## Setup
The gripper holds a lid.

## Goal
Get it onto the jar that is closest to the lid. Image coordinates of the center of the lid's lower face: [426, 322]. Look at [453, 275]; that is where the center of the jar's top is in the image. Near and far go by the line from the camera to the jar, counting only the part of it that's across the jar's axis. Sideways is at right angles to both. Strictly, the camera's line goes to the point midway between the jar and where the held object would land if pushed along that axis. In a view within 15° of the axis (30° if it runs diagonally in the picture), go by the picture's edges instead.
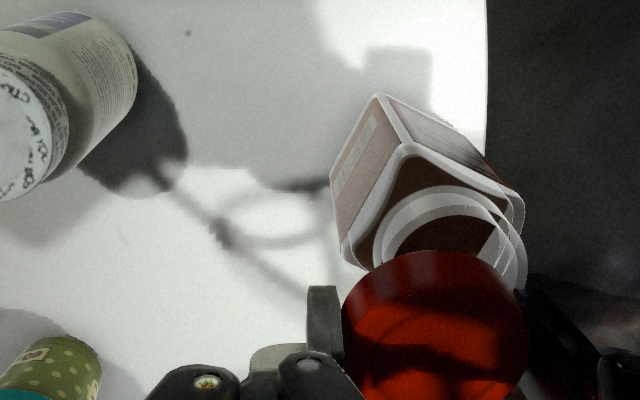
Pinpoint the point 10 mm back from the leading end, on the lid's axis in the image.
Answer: [434, 350]
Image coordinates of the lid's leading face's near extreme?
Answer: [396, 255]
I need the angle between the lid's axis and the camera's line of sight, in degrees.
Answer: 42°
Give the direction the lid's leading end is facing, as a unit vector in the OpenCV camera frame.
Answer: [-0.03, -0.50, 0.86]
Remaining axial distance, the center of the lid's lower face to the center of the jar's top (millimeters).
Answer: 8 mm
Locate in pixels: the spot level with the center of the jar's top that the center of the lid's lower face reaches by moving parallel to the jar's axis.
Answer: [421, 307]
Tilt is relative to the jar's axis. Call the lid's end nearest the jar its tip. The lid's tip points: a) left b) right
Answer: b
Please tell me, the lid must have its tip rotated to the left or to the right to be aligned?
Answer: To the left.
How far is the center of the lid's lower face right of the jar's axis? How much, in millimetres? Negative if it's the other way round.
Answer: -11
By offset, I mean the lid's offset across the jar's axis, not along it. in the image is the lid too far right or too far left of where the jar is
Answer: too far left
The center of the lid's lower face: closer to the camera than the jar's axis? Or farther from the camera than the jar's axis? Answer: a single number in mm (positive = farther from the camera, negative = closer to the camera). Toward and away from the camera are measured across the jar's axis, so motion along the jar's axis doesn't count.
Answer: +5
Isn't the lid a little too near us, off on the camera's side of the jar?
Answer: No
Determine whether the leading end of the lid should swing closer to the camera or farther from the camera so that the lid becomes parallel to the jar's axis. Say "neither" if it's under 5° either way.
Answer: Farther
